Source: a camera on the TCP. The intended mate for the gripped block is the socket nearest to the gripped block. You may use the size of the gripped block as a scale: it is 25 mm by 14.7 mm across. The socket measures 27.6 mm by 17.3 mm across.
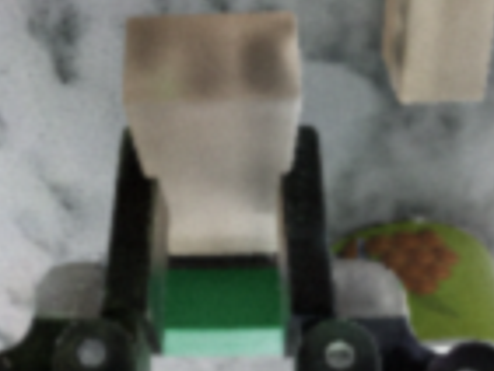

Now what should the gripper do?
Tilt the gripped block's back end 2.7° to the near side, pivoting on its leading end. Shift the gripped block 2 mm left. Then guide it straight in.
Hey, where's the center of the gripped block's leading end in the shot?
x=223, y=224
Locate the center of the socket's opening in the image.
x=213, y=225
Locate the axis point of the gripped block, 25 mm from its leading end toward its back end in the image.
x=220, y=184
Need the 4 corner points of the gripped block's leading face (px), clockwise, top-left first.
x=168, y=195, x=276, y=192, x=279, y=253, x=168, y=256
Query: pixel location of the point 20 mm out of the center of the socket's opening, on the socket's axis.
x=209, y=199
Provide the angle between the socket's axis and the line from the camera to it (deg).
15.7
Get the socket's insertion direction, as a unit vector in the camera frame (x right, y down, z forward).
[0.00, 0.44, 0.90]
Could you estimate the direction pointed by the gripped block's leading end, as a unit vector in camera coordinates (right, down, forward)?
[0.00, 0.48, 0.88]
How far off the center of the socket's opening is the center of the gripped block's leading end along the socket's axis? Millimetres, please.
Can't tell exactly from this far: roughly 0 to 10 mm. A closer look would help.
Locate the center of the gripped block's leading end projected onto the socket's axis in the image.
x=212, y=224
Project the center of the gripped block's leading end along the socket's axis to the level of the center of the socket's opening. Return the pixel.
x=223, y=225
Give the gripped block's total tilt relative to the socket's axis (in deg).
2.7
